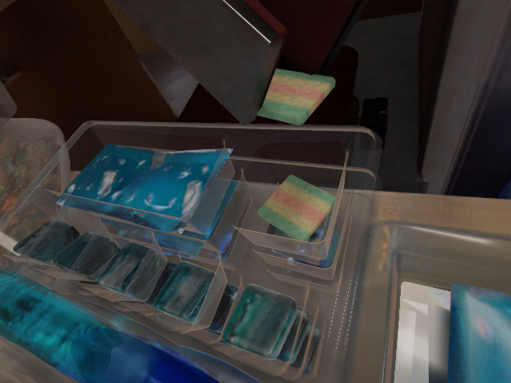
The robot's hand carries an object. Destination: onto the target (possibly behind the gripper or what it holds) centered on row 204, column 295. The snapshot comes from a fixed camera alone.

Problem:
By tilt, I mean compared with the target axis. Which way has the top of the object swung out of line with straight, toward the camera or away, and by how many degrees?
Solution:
Away from the camera, 6°
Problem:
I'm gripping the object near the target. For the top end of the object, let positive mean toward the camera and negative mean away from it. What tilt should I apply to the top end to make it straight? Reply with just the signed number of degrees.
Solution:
6
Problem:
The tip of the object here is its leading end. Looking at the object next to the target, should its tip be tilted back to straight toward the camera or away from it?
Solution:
Its tip should be tilted back away from the camera.
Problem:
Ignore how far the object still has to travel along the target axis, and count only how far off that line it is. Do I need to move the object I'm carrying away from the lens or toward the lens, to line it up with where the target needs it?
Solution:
I need to move it toward the lens.
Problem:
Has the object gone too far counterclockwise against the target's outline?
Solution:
Yes
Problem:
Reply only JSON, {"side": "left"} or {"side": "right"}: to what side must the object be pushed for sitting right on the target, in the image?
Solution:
{"side": "left"}
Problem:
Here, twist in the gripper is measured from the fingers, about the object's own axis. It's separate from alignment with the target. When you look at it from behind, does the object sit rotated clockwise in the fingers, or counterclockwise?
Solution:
counterclockwise
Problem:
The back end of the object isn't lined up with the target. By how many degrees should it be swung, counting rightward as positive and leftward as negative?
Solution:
-10°
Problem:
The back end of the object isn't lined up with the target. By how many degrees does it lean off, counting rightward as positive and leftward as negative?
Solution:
+10°
